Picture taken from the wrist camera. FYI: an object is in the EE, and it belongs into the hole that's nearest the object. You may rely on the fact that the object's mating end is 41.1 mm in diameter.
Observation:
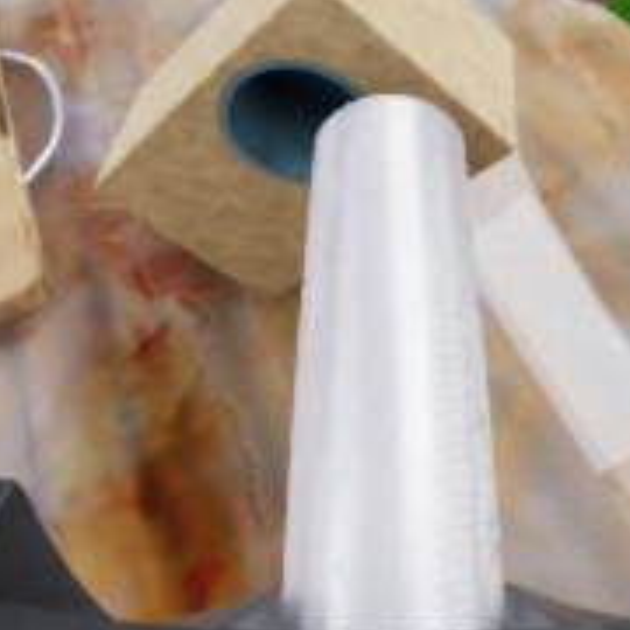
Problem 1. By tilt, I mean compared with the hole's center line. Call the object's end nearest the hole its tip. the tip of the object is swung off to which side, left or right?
left
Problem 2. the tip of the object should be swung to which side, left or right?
right
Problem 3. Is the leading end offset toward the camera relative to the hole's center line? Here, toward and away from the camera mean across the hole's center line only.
Yes
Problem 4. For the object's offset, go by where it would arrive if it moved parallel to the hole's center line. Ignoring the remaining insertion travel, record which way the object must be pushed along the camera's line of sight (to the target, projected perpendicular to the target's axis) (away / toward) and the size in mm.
Away, 9 mm
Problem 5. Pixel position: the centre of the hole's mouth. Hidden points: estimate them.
[296, 124]
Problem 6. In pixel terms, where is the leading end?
[389, 149]
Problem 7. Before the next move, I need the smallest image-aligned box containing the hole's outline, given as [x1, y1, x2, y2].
[227, 67, 367, 175]
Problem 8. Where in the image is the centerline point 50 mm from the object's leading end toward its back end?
[390, 299]
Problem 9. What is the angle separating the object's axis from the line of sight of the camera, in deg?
44 deg
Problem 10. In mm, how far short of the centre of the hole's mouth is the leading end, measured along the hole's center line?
12 mm
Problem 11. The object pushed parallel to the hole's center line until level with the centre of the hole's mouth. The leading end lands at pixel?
[393, 120]
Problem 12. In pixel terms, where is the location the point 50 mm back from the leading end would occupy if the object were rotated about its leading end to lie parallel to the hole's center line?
[369, 296]
